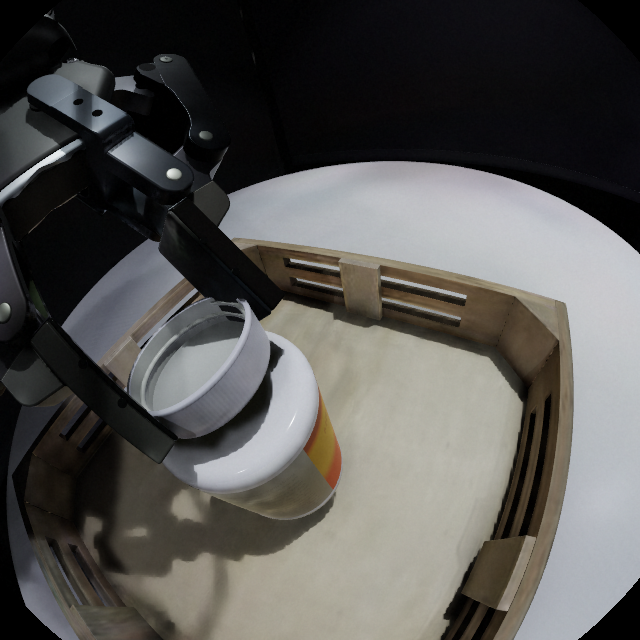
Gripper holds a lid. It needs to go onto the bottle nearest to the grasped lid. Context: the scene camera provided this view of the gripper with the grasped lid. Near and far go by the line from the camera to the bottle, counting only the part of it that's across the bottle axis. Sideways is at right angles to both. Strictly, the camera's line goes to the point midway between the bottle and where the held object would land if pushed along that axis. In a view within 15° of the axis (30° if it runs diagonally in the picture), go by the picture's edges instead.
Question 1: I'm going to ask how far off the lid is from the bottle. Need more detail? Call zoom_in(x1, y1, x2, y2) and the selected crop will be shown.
zoom_in(110, 230, 430, 550)
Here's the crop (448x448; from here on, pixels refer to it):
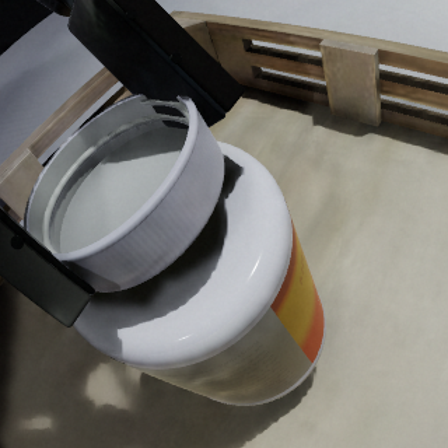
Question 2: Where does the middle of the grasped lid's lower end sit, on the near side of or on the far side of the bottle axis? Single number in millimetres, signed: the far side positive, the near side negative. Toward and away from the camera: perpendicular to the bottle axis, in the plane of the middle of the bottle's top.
1.0
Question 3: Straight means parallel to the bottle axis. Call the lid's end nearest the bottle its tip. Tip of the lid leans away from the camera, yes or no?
No
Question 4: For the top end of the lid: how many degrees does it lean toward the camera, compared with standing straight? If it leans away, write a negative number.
-9.4°
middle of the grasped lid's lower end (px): (136, 201)
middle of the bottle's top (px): (152, 227)
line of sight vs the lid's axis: 56.0 degrees
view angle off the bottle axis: 42.2 degrees
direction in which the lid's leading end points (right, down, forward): [0.34, 0.71, 0.62]
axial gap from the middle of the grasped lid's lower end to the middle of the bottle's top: 7.7 mm
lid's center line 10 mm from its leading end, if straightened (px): (111, 168)
